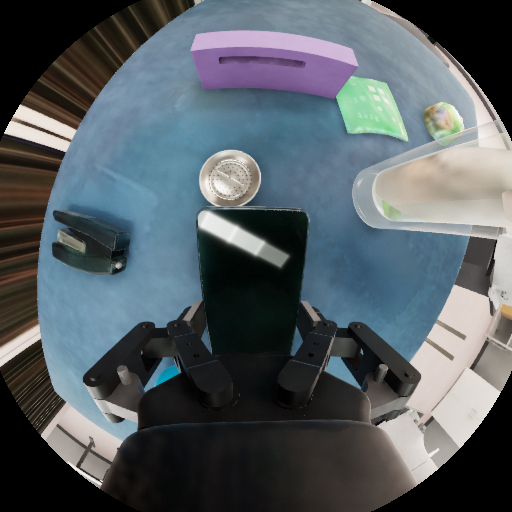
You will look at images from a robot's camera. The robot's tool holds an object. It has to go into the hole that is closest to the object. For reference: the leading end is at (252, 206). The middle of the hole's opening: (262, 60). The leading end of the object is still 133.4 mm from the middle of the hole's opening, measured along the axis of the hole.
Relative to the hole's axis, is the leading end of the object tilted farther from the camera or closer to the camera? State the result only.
closer
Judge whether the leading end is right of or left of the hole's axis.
left
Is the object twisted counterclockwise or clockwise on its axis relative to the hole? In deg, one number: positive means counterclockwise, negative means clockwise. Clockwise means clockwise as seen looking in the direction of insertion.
1
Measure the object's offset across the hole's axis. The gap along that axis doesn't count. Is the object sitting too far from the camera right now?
No
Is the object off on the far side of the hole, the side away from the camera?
No
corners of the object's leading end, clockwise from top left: (198, 207), (202, 206), (302, 207), (306, 208)
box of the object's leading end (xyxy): [198, 206, 306, 208]
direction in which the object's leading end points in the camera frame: [0.02, -0.95, -0.33]
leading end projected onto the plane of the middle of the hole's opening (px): (256, 57)
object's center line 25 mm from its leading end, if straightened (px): (252, 245)
